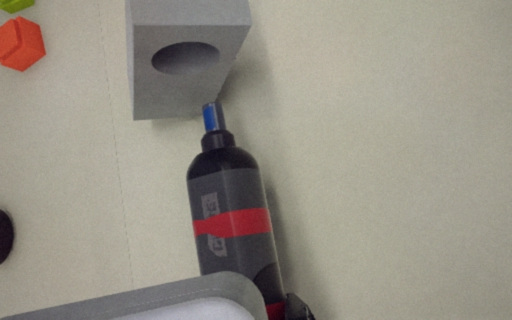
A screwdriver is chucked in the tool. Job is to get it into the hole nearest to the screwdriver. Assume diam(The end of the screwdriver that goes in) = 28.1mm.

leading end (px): (211, 106)
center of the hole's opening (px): (186, 59)
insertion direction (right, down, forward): [-0.18, -0.96, 0.21]
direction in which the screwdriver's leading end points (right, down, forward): [-0.18, -0.96, 0.21]
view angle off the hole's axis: 63°
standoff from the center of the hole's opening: 21.0 mm
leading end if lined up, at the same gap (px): (193, 101)
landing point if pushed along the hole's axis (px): (205, 66)

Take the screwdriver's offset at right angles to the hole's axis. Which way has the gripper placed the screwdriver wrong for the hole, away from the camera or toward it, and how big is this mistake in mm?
Away from the camera, 9.7 mm.

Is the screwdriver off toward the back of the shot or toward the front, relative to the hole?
Toward the back

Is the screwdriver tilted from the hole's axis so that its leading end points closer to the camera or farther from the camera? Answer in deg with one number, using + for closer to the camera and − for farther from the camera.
-1
